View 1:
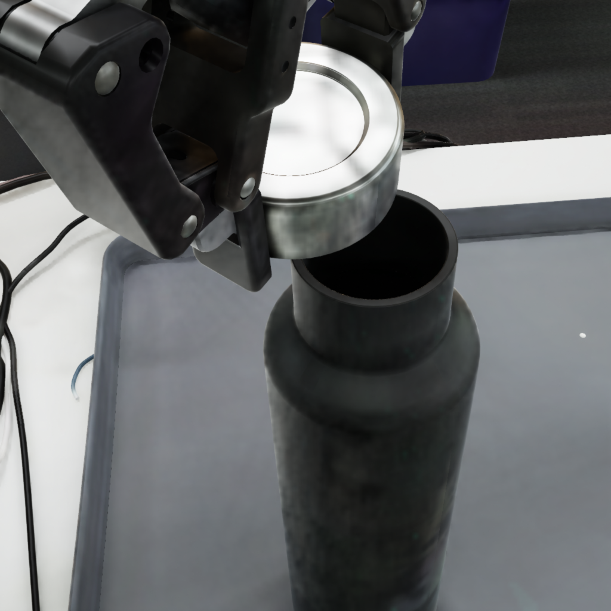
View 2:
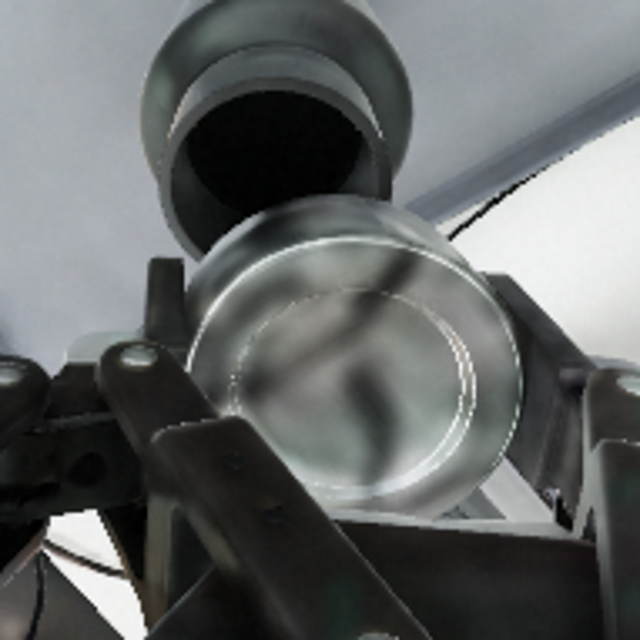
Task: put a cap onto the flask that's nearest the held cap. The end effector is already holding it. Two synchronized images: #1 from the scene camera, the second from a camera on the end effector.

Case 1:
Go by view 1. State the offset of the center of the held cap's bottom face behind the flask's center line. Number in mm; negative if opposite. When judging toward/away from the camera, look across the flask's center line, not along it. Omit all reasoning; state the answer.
1.2
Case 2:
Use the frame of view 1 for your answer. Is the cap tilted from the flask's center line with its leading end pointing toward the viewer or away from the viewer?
Away
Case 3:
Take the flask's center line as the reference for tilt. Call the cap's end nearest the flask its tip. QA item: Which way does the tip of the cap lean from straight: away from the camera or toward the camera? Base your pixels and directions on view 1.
The tip leans 8° away from the camera.
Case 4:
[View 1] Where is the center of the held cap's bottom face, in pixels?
[293, 175]
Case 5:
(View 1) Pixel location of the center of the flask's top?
[373, 242]
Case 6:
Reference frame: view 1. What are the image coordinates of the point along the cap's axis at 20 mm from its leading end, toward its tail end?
[291, 123]
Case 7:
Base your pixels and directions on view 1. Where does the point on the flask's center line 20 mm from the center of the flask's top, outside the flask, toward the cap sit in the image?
[374, 192]
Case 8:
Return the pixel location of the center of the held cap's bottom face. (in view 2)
[327, 335]
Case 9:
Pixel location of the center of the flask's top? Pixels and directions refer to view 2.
[272, 189]
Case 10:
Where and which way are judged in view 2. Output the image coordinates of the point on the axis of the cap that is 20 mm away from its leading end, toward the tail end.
[347, 390]
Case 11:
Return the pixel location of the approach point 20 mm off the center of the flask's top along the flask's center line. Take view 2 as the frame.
[273, 228]
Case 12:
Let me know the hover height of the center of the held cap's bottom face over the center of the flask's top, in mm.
25.9 mm
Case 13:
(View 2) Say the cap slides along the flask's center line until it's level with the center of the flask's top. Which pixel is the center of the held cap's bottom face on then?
[319, 272]
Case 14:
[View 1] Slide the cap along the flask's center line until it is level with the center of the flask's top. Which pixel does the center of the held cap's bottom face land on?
[297, 241]
